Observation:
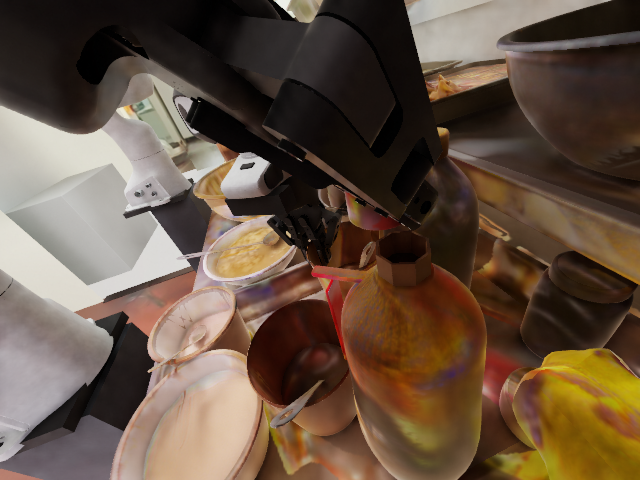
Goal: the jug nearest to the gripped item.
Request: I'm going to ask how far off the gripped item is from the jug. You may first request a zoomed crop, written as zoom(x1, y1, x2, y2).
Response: zoom(330, 140, 500, 310)
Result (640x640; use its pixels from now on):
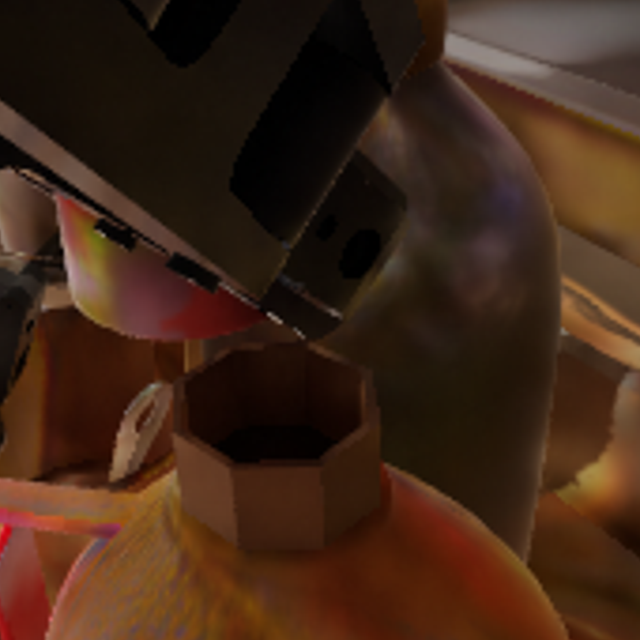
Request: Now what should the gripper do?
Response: Swing the gripped item's top 2° to the left, pivoting on its lower end. Shift the gripped item 10.3 mm to the right and 15.3 mm toward the viewer. Then slide it straight on.
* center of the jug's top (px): (271, 400)
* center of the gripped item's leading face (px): (187, 277)
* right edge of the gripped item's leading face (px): (311, 266)
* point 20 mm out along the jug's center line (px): (264, 285)
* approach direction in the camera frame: [0.24, 0.78, 0.58]
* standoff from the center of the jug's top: 13.0 mm
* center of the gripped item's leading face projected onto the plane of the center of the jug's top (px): (196, 345)
